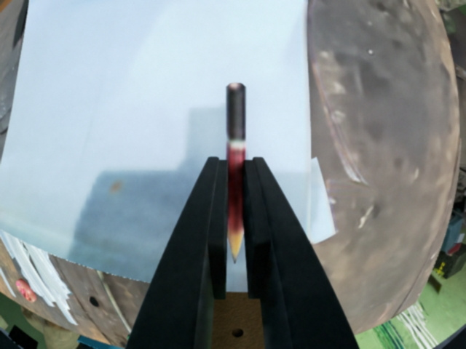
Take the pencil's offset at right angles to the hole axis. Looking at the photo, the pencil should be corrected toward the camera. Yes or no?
Yes

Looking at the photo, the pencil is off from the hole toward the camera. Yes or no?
No

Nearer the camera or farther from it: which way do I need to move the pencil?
Nearer the camera.

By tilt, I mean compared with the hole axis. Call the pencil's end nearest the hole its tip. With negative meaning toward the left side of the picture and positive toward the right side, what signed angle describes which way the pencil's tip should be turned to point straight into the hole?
+5°

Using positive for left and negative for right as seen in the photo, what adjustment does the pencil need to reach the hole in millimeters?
+2.3 mm

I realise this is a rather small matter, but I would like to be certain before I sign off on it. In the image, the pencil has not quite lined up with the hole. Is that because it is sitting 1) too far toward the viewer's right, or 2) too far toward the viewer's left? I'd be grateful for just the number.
1

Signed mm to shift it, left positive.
2.3 mm
